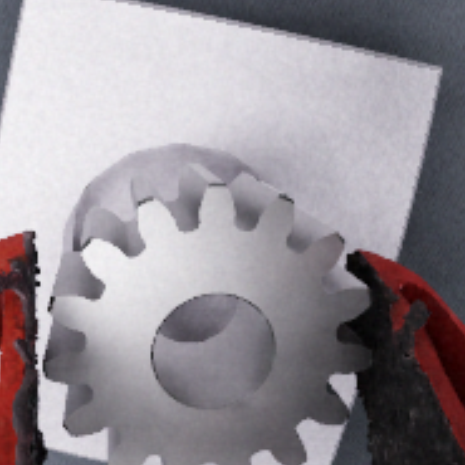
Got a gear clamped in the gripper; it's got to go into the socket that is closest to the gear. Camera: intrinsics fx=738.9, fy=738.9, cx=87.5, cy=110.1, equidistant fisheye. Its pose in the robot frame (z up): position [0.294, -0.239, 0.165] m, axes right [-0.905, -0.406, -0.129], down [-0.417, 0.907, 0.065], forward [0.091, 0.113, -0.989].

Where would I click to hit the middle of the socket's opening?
x=178, y=262
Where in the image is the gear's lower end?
x=191, y=297
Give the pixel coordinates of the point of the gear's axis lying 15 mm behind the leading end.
x=203, y=327
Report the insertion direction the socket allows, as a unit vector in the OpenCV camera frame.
[0.13, -0.06, 0.99]
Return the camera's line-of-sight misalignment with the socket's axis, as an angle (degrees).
15
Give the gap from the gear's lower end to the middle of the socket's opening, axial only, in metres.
0.0247
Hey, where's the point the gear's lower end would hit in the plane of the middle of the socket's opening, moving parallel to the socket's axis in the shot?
x=190, y=257
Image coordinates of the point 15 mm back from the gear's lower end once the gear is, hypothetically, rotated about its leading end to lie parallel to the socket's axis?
x=191, y=331
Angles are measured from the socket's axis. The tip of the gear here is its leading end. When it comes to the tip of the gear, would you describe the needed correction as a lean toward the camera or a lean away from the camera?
Toward
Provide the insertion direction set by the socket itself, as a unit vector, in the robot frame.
[0.00, 0.00, -1.00]
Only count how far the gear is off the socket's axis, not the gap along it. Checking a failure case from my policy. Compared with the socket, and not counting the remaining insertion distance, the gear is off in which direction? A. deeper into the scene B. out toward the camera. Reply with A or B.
B
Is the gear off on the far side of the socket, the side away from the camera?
No
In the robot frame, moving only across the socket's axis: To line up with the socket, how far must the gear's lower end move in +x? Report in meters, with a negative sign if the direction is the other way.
0.0016
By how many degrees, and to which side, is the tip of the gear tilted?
6° to the left
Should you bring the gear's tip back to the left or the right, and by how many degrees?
The right, 6°
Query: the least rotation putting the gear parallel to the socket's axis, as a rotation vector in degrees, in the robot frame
[-5, 4, 0]
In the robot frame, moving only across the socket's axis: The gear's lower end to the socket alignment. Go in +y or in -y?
+y
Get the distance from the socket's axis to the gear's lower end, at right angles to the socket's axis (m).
0.0024
